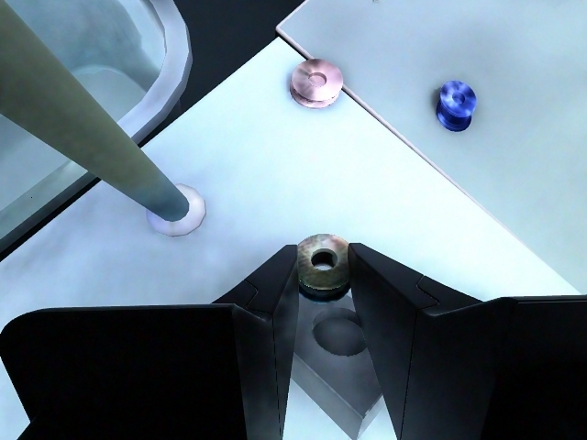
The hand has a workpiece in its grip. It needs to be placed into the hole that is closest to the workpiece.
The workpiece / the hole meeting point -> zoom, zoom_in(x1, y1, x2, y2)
zoom_in(230, 190, 430, 390)
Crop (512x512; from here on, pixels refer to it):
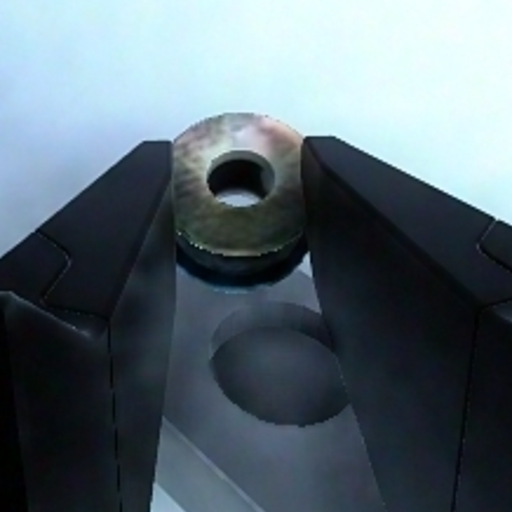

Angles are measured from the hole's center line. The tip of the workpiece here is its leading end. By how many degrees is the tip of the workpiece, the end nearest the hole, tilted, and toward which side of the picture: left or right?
3° to the right

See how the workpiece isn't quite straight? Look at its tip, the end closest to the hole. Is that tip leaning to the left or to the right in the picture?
Right

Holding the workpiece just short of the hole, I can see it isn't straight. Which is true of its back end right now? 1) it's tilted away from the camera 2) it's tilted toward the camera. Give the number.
2

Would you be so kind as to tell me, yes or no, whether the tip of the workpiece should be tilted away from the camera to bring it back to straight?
No

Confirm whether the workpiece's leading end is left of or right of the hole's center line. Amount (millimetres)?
left, 10.3 mm

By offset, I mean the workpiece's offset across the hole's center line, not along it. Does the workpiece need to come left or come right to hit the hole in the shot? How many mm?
Right, 10.3 mm
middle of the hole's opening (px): (284, 359)
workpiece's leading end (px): (236, 221)
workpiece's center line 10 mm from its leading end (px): (234, 185)
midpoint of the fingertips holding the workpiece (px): (229, 176)
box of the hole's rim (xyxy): [208, 301, 360, 426]
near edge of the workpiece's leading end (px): (224, 294)
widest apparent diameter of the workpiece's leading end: 156 px
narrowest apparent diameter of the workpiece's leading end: 135 px
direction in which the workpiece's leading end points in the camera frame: [0.09, 0.64, 0.77]
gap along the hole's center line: 27.6 mm
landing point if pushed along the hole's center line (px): (221, 346)
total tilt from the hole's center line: 18 degrees
